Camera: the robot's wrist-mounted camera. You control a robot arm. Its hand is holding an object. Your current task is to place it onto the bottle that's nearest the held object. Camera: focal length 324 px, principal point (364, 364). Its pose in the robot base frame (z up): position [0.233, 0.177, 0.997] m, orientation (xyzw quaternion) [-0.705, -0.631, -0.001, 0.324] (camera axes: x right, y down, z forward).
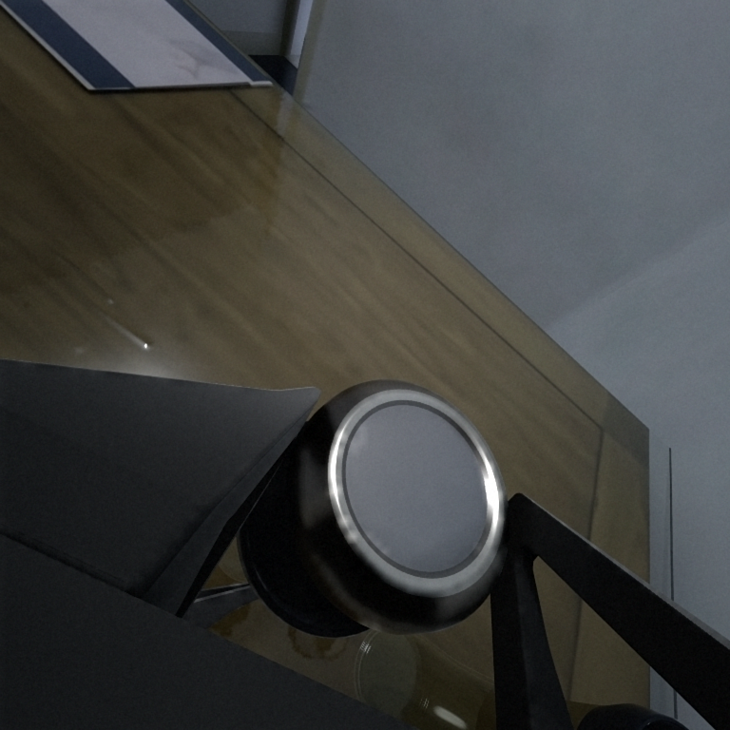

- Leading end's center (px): (399, 488)
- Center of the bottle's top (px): (345, 510)
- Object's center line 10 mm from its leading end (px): (416, 479)
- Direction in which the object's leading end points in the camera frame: [-0.37, 0.52, 0.77]
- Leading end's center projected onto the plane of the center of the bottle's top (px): (377, 495)
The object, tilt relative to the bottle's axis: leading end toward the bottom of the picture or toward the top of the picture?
Down
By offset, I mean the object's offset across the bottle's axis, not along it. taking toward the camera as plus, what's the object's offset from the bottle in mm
-11.7 mm
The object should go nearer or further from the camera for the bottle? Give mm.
Nearer, 11.7 mm.
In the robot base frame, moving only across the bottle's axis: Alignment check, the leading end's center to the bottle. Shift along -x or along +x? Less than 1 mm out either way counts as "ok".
+x
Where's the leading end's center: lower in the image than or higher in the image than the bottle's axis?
Higher
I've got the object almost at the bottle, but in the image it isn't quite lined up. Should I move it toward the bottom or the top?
bottom
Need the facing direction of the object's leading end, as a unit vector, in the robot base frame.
[0.07, 0.03, -1.00]
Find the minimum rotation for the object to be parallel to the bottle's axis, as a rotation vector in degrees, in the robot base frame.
[-2, 4, 0]
